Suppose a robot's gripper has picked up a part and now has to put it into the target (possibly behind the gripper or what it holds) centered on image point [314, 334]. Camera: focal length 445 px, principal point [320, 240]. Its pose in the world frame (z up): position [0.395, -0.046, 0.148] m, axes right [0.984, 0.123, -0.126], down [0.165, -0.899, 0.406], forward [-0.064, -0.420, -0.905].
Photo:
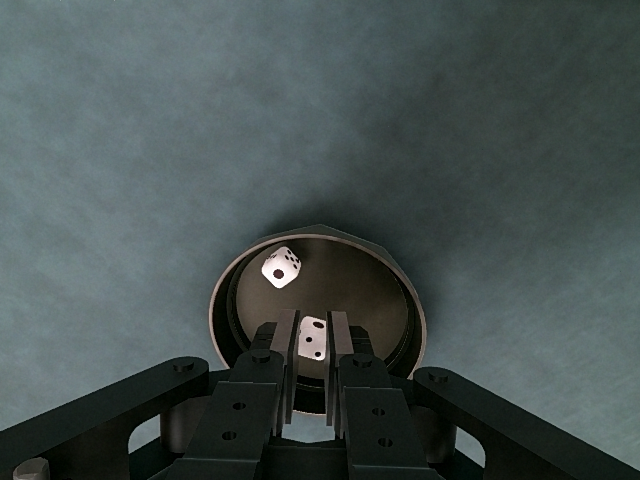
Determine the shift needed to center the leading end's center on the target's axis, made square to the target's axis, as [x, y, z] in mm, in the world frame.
[0.2, -5.9, 0.0]
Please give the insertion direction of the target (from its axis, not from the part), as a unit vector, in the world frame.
[0.00, 0.00, -1.00]
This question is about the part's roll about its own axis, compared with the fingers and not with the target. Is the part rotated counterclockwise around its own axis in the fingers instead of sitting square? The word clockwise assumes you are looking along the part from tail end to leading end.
No
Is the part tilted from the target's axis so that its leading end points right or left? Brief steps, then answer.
Leading end at [313, 329]
10 mm back along its center line: [313, 345]
If it were straight, that would be at [309, 346]
The difference has a component of 3.3 px right
At about 2.93 px/mm, that's 3.3 / 2.93 = 1.1 mm
Its tail end leans asin(1.1 / 10) = 6° that way, so its leading end points left
Answer: Left
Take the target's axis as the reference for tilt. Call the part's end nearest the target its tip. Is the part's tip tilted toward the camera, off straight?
No.
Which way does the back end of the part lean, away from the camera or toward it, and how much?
Toward the camera, 5 degrees.
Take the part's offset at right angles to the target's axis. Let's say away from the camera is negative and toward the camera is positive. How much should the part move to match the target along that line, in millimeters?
-5.8 mm
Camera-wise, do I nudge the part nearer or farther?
farther
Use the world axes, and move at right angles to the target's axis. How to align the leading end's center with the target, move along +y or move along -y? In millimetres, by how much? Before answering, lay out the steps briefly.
Move right ≈ 0.6 mm, along [1.00, -0.07, 0.00]
Move to the far side ≈ 5.8 mm, along [-0.07, -1.00, 0.00]
y: 0.6 × -0.07 + 5.8 × -1.0 = -5.8 mm
Answer: 5.8 mm -y
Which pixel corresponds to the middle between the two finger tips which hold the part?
[312, 344]
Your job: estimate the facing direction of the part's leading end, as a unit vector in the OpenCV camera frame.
[0.00, -0.35, 0.94]
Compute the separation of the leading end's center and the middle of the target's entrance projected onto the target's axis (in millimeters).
5.0
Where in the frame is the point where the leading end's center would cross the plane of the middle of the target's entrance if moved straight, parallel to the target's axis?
[315, 321]
